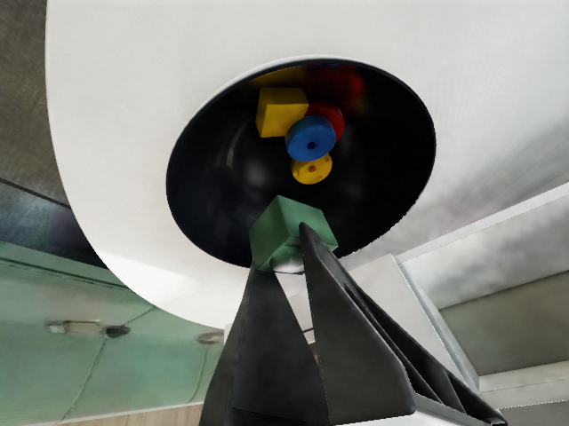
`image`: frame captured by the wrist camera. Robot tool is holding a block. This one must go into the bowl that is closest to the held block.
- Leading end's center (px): (285, 220)
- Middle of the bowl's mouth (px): (305, 210)
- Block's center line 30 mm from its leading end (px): (296, 258)
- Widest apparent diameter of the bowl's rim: 270 px
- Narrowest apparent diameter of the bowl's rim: 195 px
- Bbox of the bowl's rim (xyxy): [170, 64, 433, 269]
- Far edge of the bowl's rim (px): (314, 265)
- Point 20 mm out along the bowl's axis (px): (311, 233)
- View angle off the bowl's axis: 49°
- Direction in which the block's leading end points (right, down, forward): [-0.23, -0.73, 0.64]
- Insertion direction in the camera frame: [-0.14, -0.73, 0.67]
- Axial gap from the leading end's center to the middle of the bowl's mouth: 3.8 mm
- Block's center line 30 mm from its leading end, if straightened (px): (292, 258)
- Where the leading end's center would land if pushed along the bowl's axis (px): (284, 216)
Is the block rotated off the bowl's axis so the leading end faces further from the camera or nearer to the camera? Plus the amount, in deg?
Nearer, 2°
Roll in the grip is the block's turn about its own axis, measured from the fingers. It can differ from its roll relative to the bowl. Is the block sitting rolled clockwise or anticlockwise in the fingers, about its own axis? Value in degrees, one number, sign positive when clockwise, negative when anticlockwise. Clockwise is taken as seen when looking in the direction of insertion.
-11
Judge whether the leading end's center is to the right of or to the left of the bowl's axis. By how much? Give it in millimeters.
Left, 15.0 mm
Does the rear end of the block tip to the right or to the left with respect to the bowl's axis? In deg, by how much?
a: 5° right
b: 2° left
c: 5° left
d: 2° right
a
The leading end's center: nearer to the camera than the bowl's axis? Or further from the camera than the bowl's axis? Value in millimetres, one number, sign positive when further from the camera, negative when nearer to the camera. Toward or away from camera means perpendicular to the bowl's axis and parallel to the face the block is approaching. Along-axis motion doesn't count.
+1.0
